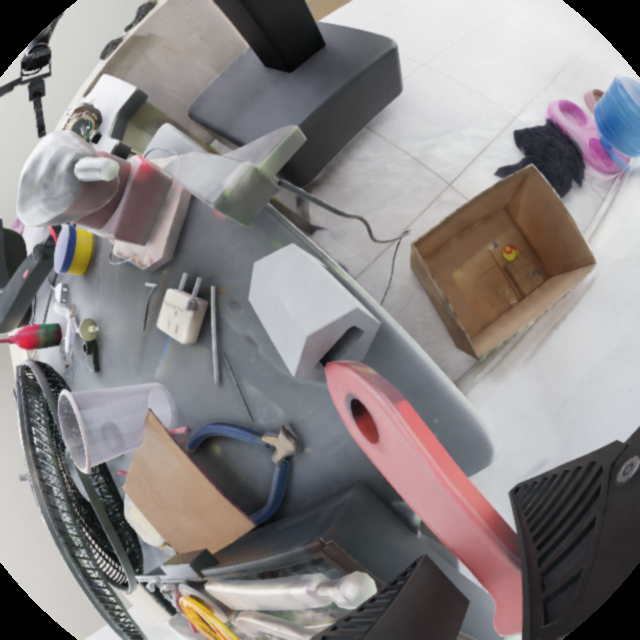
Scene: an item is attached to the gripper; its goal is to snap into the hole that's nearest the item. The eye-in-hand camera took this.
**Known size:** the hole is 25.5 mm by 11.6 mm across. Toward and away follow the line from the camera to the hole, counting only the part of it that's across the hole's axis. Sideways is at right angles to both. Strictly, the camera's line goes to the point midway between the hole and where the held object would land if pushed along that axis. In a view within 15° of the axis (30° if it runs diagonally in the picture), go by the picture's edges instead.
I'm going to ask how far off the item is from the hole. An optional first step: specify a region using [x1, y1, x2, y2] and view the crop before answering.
[230, 270, 480, 520]
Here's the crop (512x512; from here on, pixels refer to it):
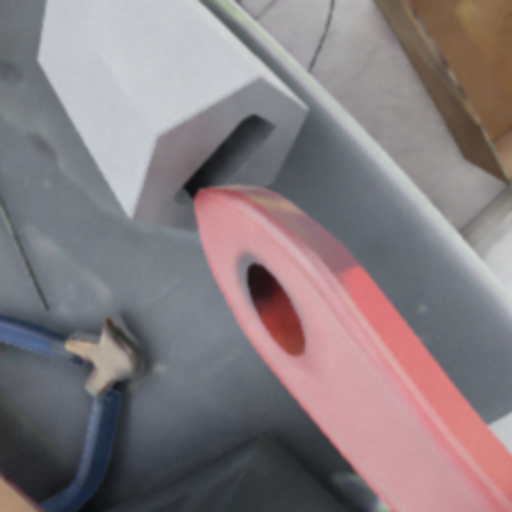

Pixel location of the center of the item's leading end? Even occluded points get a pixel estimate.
(210, 191)

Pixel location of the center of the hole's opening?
(223, 163)

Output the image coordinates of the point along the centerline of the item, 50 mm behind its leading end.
(365, 383)

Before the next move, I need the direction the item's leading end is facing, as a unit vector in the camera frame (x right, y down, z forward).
[-0.49, -0.56, 0.67]

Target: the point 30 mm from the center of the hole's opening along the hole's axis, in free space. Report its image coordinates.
(310, 272)

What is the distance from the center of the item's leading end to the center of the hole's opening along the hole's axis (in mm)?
3 mm

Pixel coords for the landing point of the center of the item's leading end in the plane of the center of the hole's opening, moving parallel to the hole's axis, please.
(203, 180)

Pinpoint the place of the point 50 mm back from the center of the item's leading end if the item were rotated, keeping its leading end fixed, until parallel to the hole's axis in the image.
(361, 389)

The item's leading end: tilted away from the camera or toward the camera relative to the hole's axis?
away

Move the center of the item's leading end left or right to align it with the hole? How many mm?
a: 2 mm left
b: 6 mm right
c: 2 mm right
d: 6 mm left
b

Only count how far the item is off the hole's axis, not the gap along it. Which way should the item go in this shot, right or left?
It should go right.

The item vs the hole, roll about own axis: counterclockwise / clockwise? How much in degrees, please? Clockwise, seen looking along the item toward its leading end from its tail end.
counterclockwise, 22°

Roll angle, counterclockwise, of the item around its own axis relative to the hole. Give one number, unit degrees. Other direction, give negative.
22
